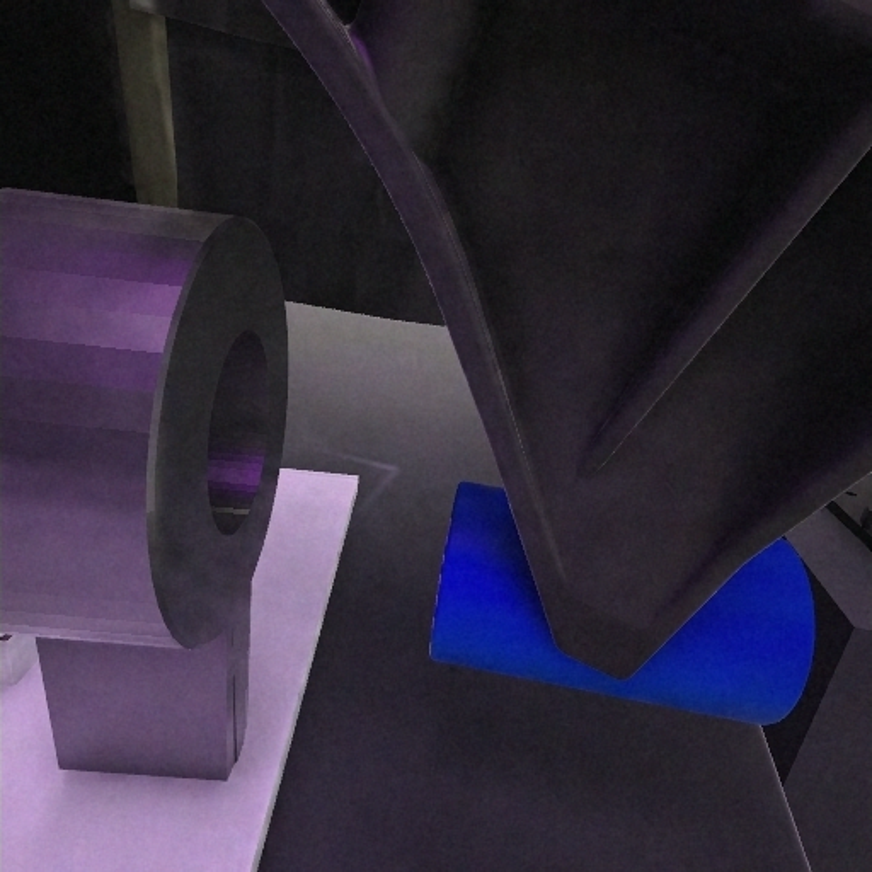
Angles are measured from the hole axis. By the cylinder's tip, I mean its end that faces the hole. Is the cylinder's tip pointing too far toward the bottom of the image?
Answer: No
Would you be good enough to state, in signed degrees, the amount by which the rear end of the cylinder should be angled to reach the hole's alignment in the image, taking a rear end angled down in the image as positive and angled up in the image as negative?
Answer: -4°
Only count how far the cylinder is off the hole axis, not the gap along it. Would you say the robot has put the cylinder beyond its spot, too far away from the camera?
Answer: Yes
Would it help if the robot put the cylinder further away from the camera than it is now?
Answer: No
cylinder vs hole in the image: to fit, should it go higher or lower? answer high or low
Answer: high
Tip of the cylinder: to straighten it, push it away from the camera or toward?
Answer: Toward
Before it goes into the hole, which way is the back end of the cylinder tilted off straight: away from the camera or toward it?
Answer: The back end is tilted 8° toward the camera.
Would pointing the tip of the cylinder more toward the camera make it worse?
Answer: No
